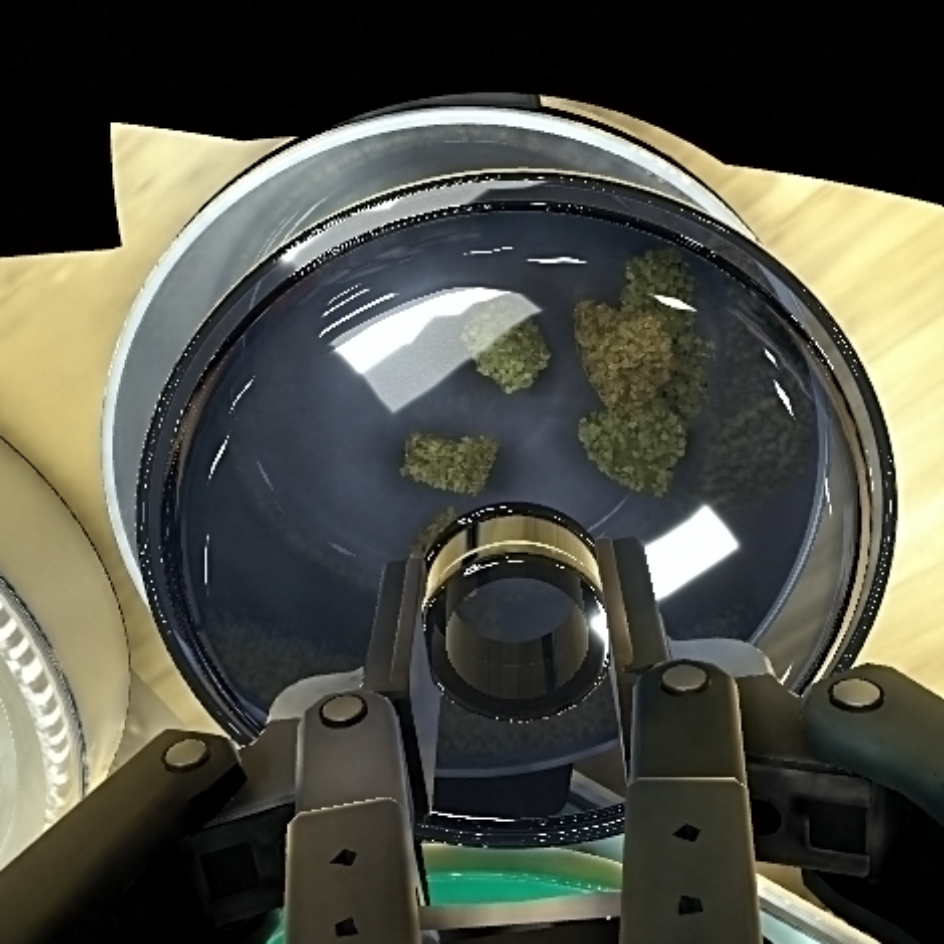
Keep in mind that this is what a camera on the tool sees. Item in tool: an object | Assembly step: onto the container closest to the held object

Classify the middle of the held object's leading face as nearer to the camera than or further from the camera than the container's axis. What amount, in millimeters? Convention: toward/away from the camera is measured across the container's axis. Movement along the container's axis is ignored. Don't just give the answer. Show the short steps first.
Leading end at (511, 551), container at (462, 489)
Gap along the axis ≈ 9.1 mm
Pushed straight on, it lands at (509, 526)
Its miss has a component of 38.1 px further from the camera
Scale that way ≈ 5.22 px/mm
Offset = 38.1 / 5.22 = 7.3 mm
Final answer: 7.3 mm further

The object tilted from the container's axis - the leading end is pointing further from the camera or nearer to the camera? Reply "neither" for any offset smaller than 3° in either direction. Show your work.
If it were straight, the object would be seen about 28° from end-on
It's seen about 28° from end-on
Its back end leans 28 - 28 = 0°
Final answer: neither

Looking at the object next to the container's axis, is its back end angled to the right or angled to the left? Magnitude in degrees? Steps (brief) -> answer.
Leading end at (511, 551)
20 mm back along its center line: (515, 613)
If it were straight, that would be at (515, 613)
The difference has a component of 0.7 px to the left
At about 6.64 px/mm, that's 0.7 / 6.64 = 0.1 mm
Its back end leans asin(0.1 / 20) = 0° that way
Final answer: 0°
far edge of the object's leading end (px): (519, 840)
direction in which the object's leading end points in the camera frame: [0.03, -0.44, 0.90]
